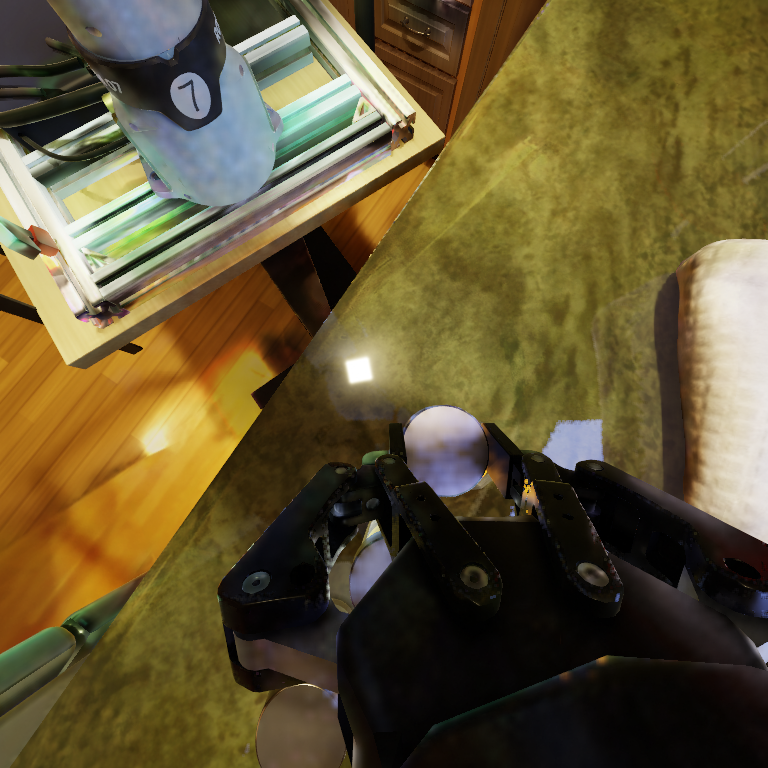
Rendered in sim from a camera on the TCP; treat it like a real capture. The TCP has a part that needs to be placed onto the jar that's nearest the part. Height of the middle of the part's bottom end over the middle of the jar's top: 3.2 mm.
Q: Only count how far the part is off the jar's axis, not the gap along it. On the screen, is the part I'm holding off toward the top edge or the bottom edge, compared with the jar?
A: top
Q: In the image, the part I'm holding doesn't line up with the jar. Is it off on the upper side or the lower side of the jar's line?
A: upper
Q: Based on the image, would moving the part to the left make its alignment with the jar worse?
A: Yes
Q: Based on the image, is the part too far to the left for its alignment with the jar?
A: Yes
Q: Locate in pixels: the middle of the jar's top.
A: (466, 453)
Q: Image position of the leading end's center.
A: (440, 447)
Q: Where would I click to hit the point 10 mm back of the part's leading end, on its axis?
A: (443, 448)
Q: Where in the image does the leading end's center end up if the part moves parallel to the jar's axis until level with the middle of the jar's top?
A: (439, 447)
